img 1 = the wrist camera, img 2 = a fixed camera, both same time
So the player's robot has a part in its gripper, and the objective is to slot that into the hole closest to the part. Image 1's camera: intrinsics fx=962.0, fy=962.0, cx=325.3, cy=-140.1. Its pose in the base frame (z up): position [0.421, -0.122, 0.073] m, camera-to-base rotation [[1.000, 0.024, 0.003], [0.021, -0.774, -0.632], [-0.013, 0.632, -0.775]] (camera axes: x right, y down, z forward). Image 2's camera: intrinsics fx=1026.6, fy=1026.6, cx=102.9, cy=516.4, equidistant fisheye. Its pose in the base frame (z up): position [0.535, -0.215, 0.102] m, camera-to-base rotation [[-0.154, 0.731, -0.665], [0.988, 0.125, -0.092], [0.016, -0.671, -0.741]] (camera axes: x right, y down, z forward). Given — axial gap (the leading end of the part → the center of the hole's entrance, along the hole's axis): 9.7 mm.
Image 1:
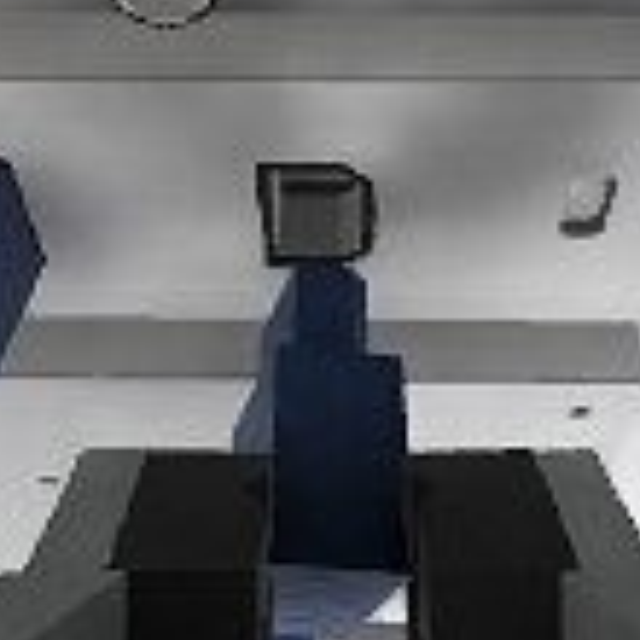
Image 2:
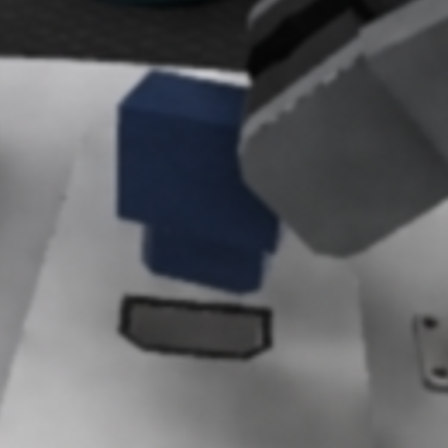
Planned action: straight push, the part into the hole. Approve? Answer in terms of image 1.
No. Roll the part 15 degrees counterclockwise, as seen from its back end. Then guide it straight in.
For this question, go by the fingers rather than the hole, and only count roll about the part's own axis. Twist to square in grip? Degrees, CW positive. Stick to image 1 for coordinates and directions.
-14°
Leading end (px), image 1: (313,304)
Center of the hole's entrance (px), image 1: (318,218)
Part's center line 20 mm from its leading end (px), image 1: (311,536)
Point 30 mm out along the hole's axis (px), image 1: (311,541)
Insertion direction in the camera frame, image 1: [0.01, -0.63, 0.77]
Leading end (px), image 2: (204,269)
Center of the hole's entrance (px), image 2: (196,327)
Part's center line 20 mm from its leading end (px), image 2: (214,135)
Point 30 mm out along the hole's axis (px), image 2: (213,133)
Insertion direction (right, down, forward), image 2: [-0.02, 0.67, 0.74]
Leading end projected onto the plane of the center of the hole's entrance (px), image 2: (198,326)
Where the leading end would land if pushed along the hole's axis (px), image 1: (315,217)
